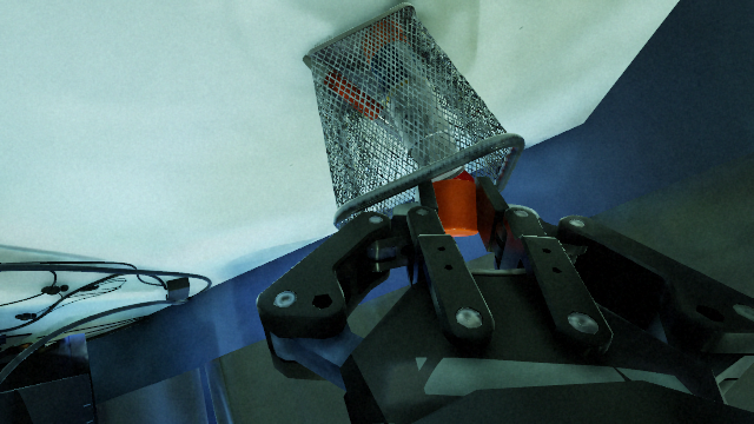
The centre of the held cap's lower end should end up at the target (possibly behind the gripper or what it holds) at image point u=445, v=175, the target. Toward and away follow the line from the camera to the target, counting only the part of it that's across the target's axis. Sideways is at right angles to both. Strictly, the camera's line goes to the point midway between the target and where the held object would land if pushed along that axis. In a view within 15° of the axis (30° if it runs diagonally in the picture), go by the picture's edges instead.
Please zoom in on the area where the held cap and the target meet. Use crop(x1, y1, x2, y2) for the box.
crop(400, 140, 520, 260)
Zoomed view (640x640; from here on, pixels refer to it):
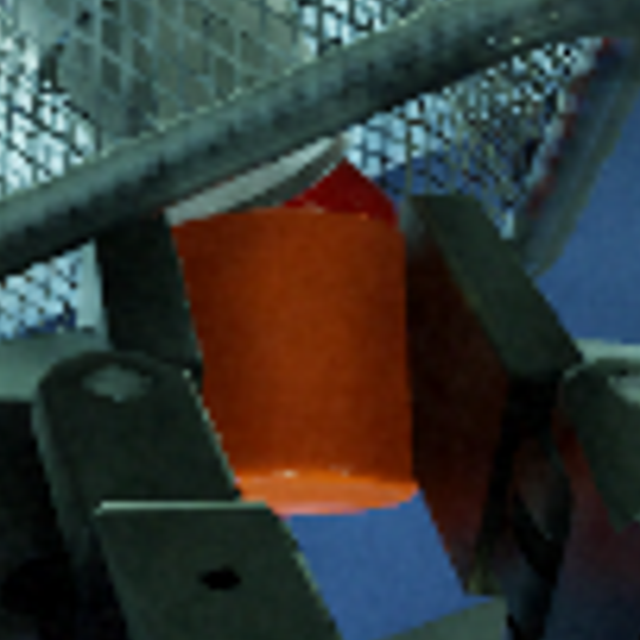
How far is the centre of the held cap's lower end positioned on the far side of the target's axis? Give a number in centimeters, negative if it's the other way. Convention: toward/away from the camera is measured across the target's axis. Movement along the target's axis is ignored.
+0.20
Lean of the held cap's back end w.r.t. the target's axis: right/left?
left
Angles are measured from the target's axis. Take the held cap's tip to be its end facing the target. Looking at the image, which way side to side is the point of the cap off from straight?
Right
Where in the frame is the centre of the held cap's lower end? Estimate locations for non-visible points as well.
(266, 249)
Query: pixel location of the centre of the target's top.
(241, 189)
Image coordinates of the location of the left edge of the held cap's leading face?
(131, 259)
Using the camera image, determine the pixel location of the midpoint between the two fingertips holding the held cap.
(266, 288)
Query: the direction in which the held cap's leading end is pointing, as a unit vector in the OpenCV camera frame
[0.02, -0.98, 0.21]
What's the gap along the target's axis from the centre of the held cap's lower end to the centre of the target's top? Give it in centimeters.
0.62 cm
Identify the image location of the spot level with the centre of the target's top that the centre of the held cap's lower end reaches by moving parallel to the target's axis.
(241, 196)
